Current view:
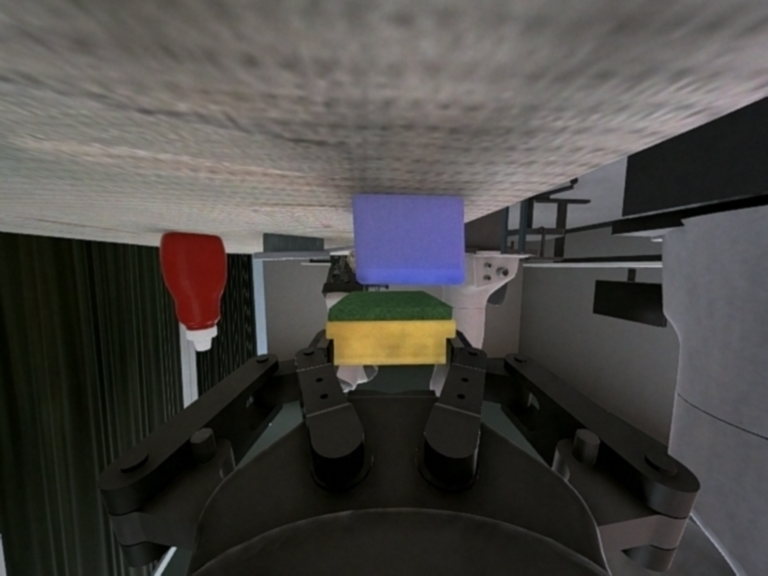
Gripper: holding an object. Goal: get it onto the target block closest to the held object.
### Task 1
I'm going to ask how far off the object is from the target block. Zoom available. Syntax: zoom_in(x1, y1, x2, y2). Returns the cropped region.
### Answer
zoom_in(280, 130, 550, 400)
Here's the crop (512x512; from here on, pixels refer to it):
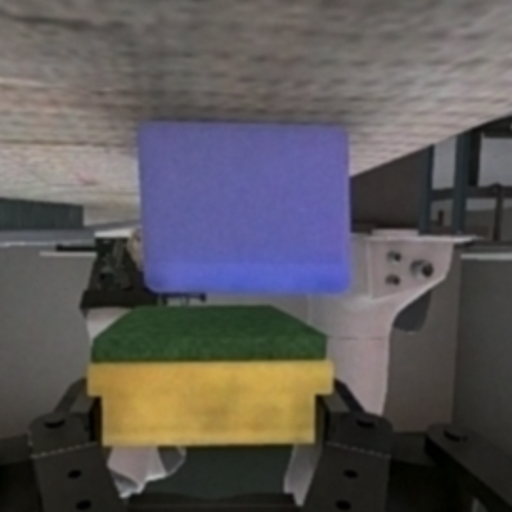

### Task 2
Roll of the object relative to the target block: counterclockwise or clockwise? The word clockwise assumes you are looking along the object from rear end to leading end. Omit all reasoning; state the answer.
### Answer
Counterclockwise

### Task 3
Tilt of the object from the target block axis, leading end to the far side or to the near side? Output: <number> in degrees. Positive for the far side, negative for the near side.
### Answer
0

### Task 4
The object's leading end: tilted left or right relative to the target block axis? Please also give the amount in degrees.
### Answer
Left, 1 deg

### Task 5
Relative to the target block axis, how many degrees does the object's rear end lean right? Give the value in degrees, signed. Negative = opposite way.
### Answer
+1

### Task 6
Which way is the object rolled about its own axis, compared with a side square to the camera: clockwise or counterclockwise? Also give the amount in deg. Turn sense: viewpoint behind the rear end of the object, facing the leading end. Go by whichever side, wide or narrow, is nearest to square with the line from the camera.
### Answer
Clockwise, 1 deg
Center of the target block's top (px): [238, 288]
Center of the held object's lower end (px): [205, 316]
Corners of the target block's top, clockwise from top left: [156, 283], [299, 284], [355, 296], [149, 294]
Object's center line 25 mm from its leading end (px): [206, 381]
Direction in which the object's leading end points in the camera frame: [-0.01, -1.00, -0.08]
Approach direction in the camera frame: [0.01, -1.00, -0.09]
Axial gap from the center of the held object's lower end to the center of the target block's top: 10.3 mm
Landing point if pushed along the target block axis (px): [206, 290]
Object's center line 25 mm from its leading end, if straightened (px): [204, 380]
